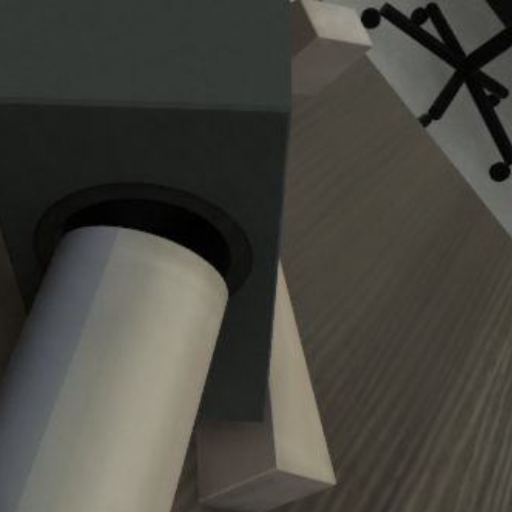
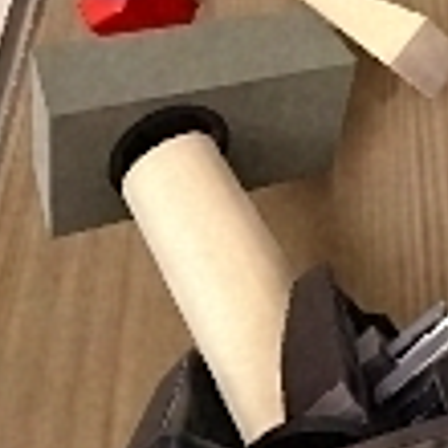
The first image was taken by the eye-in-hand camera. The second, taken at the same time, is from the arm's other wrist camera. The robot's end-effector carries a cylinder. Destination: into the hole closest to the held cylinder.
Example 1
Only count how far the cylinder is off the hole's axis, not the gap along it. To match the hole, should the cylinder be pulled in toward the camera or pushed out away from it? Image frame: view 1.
Pushed out
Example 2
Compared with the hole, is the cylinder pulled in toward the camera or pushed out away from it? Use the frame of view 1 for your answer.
Pulled in
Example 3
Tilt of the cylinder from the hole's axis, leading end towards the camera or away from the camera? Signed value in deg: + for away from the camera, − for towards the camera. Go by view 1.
-11.8
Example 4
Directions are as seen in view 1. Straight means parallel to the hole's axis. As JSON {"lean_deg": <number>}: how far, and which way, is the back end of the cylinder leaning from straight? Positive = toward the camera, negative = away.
{"lean_deg": -11.8}
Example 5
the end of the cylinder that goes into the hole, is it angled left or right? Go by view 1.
right
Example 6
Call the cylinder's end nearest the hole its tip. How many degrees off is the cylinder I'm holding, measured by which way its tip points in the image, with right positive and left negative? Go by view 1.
10.1°
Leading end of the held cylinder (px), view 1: [143, 270]
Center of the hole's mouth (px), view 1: [142, 256]
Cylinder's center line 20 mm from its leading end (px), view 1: [104, 383]
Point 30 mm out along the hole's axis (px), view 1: [119, 417]
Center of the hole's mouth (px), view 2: [171, 155]
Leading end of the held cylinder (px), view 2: [168, 165]
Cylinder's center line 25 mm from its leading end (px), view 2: [209, 241]
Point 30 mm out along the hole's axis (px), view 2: [206, 235]
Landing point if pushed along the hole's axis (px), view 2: [163, 154]
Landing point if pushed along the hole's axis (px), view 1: [146, 248]
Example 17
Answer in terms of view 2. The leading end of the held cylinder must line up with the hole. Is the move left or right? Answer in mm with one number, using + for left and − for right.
-2.0
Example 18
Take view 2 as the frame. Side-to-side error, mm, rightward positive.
-2.0 mm
